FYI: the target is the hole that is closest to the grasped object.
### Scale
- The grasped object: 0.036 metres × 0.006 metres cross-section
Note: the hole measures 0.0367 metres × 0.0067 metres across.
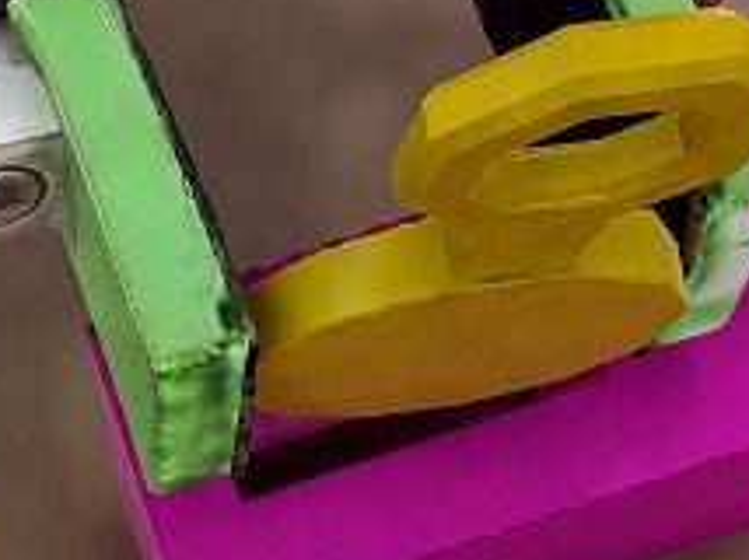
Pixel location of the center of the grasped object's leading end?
(404, 380)
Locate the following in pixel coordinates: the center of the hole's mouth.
(413, 407)
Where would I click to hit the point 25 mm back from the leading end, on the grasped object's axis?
(469, 293)
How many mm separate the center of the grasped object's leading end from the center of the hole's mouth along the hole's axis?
Can't tell exactly when looking along the axis: about 0 to 11 mm. A look from the side would settle it.
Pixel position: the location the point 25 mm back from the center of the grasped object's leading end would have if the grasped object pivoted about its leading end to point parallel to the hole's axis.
(444, 335)
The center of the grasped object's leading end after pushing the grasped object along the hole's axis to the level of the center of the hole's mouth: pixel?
(398, 387)
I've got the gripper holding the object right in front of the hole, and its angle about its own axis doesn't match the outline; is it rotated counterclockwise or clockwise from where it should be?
It's rotated 11° clockwise from where it should be.
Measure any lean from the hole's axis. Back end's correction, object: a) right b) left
b
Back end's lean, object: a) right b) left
a
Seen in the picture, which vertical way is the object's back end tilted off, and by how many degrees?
Up, 8°
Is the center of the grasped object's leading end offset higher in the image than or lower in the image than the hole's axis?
Higher
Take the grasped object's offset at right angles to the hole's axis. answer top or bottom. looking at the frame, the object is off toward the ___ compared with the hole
top
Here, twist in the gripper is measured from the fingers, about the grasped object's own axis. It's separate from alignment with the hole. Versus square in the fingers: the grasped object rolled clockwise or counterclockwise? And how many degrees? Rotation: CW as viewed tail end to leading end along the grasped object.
10° clockwise
